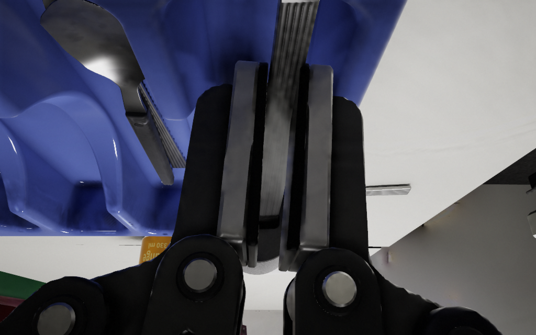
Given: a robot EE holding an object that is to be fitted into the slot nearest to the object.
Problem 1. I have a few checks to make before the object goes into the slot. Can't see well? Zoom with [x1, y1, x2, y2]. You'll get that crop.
[210, 140, 310, 240]
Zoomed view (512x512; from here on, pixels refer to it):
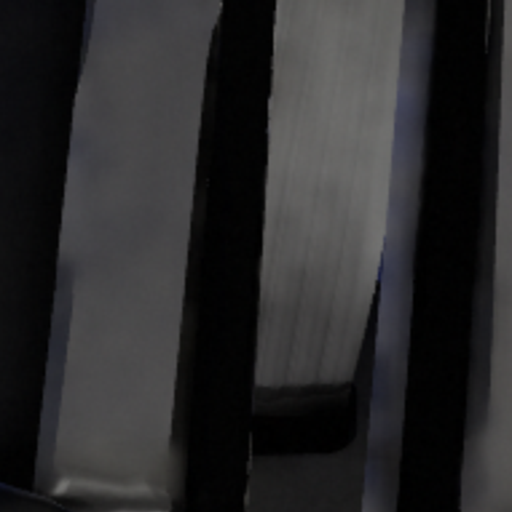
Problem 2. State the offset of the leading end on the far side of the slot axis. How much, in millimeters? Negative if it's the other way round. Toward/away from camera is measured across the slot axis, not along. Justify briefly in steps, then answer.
Leading end at [268, 395], slot at [246, 418]
Gap along the axis ≈ 1.2 mm
Pushed straight in, it lands at [268, 399]
Its miss has a component of 19.7 px further from the camera
Scale that way ≈ 11.08 px/mm
Offset = 19.7 / 11.08 = 1.8 mm
Answer: 1.8
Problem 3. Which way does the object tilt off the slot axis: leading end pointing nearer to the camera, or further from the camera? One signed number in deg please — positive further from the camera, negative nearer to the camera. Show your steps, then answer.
Leading end at [268, 395]
50 mm back along its center line: [306, 144]
If it were straight, that would be at [288, 157]
The difference has a component of 14.2 px further from the camera
At about 14.52 px/mm, that's 14.2 / 14.52 = 1.0 mm
Its back end leans asin(1.0 / 50) = 1° that way, so its leading end points nearer to the camera
Answer: -1
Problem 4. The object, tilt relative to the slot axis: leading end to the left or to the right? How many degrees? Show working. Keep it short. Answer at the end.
Leading end at [268, 395]
50 mm back along its center line: [306, 144]
If it were straight, that would be at [288, 157]
The difference has a component of 17.4 px to the right
At about 16.08 px/mm, that's 17.4 / 16.08 = 1.1 mm
Its back end leans asin(1.1 / 50) = 1° that way, so its leading end points to the left
Answer: left, 1°
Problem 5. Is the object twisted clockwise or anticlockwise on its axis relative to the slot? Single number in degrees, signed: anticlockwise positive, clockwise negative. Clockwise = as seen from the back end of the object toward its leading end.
7
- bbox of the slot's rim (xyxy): [135, 380, 357, 455]
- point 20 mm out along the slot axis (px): [250, 344]
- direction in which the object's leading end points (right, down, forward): [-0.06, 0.44, 0.90]
